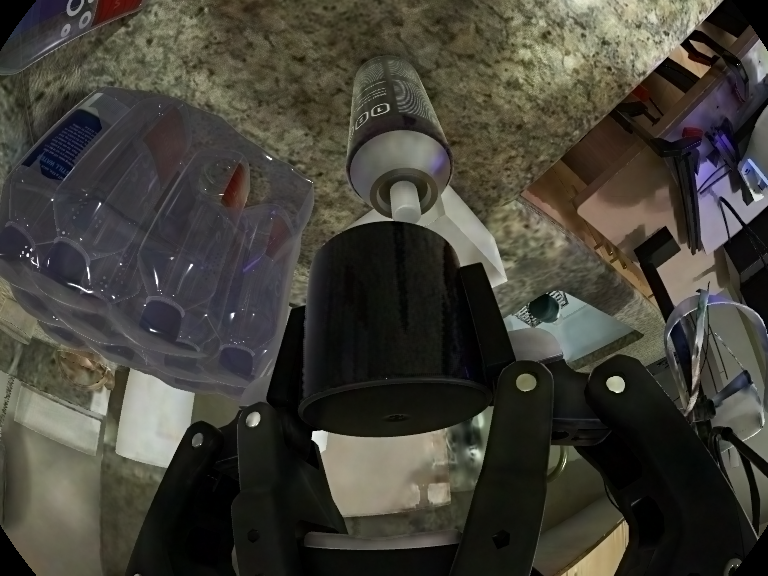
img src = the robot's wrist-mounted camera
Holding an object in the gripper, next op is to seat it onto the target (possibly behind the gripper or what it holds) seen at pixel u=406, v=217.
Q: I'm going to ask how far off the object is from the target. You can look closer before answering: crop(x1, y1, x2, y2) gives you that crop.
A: crop(220, 180, 510, 470)
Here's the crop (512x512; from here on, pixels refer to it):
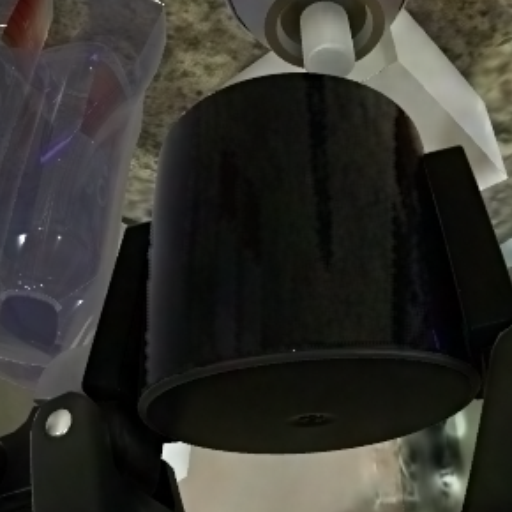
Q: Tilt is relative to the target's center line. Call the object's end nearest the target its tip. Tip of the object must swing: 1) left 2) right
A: 2
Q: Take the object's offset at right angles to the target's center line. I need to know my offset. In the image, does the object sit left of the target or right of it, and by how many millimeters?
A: Left of it, 9.9 mm
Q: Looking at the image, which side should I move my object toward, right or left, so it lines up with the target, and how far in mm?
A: Right, 9.9 mm
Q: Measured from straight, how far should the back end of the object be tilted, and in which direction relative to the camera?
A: 6°, away from the camera
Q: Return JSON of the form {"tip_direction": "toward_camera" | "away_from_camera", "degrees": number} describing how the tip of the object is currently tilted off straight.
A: {"tip_direction": "away_from_camera", "degrees": 6}
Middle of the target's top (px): x=329, y=66
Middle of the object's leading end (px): x=291, y=177
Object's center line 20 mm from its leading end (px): x=299, y=265
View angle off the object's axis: 49°
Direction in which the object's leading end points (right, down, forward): [-0.06, -0.77, 0.64]
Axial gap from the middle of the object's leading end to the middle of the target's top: 30.6 mm
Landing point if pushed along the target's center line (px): x=286, y=67
